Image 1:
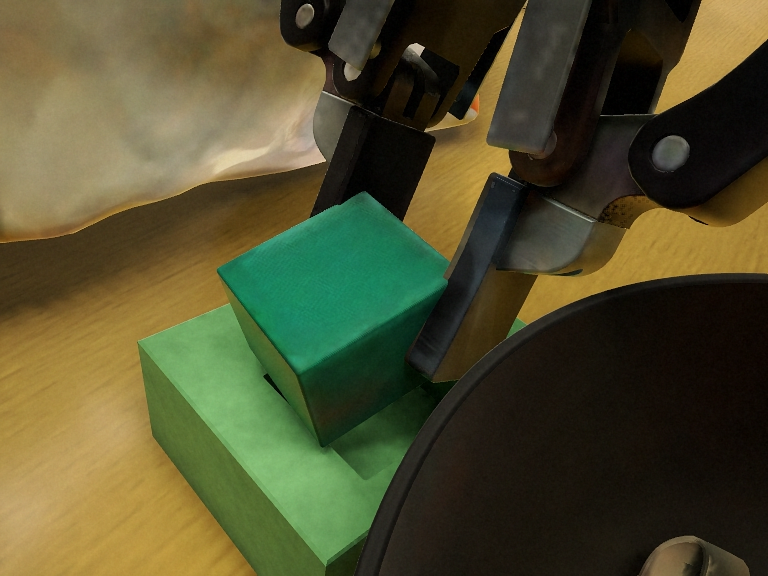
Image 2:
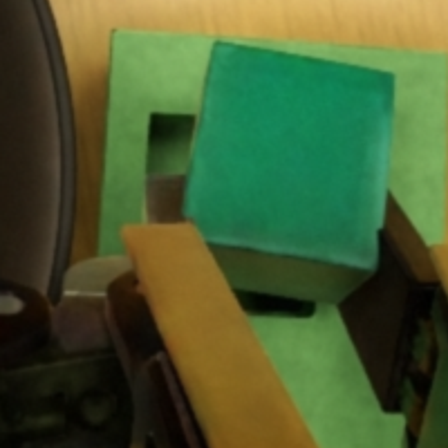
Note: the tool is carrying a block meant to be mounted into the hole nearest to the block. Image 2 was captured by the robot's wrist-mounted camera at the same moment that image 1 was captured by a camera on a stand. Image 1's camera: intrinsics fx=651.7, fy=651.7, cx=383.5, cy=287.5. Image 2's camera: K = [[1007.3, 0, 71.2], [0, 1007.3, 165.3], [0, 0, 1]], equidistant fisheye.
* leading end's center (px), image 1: [355, 351]
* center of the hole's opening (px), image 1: [379, 384]
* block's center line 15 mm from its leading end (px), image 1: [344, 304]
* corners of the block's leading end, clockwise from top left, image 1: [248, 347], [380, 271], [467, 356], [323, 451]
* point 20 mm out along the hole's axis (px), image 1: [390, 312]
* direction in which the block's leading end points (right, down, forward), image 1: [0.10, 0.67, 0.74]
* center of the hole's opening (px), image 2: [232, 216]
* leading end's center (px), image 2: [267, 199]
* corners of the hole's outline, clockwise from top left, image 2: [147, 111], [326, 122], [315, 320], [135, 310]
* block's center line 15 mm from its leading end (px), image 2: [281, 171]
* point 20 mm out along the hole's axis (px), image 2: [245, 213]
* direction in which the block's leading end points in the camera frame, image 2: [0.03, 0.34, 0.94]
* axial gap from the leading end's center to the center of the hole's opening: 7.1 mm
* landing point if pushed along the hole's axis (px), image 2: [262, 201]
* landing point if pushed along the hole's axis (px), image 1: [352, 375]

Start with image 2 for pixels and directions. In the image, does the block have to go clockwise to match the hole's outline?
No.

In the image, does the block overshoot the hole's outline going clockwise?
Yes.

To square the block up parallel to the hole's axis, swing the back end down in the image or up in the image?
down

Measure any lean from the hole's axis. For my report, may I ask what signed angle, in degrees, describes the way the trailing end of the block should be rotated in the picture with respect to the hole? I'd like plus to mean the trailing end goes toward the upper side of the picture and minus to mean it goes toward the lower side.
-15.5°

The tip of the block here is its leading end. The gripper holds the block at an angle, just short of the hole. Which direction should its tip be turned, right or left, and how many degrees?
Right, 1.6 degrees

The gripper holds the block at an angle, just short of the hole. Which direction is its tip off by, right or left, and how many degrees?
Left, 1.6 degrees

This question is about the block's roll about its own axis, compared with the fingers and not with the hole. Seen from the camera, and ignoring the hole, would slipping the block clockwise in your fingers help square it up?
No

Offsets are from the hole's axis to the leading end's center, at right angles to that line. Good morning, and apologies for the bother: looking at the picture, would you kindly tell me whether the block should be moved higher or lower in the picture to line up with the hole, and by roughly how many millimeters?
Lower, by 2.7 mm

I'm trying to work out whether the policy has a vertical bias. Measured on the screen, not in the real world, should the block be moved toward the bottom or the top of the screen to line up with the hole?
Bottom

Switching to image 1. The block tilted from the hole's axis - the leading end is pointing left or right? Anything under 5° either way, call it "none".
right
